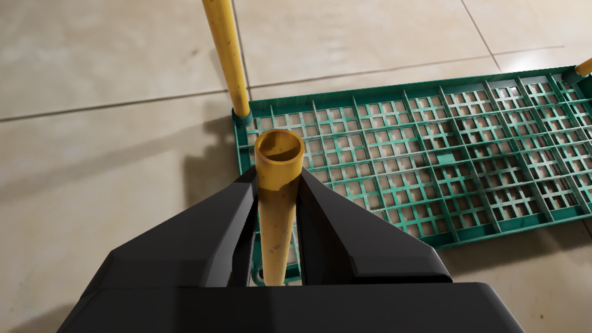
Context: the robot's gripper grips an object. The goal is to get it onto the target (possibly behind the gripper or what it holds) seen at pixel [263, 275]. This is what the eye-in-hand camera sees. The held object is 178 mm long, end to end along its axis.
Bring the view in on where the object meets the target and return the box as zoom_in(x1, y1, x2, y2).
zoom_in(230, 233, 330, 333)
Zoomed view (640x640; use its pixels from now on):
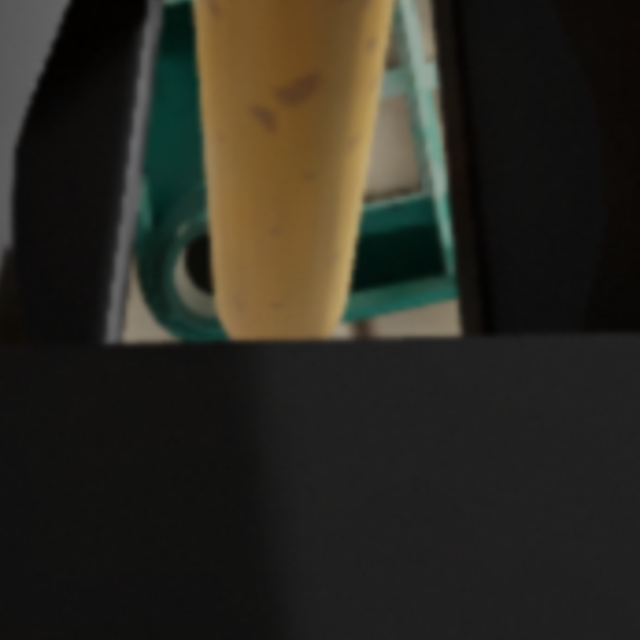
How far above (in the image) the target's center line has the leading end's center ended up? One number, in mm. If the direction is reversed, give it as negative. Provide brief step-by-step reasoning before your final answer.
Leading end at x=281, y=289, target at x=214, y=273
Gap along the axis ≈ 9.6 mm
Pushed straight on, it lands at x=281, y=281
Its miss has a component of 8.1 px down in the image
Scale that way ≈ 7.11 px/mm
Offset = 8.1 / 7.11 = 1.1 mm
Answer: -1.1
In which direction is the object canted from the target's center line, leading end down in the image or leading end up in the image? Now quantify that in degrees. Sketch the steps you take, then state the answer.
Leading end at x=281, y=289
50 mm back along its center line: x=286, y=171
If it were straight, that would be at x=281, y=342
The difference has a component of 167.8 px up in the image
At about 9.02 px/mm, that's 167.8 / 9.02 = 18.6 mm
Its rear end leans asin(18.6 / 50) = 22° that way, so its leading end points down in the image
Answer: down, 22°
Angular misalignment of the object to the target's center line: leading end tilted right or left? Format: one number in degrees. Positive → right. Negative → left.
0
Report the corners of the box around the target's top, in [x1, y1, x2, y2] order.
[163, 219, 265, 329]
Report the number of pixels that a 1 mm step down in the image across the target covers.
7.1
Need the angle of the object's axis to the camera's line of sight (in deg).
15°
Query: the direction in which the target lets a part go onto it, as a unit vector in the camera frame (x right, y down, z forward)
[-0.08, 0.31, 0.95]
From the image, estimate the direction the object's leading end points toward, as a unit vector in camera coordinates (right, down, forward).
[-0.08, 0.64, 0.76]
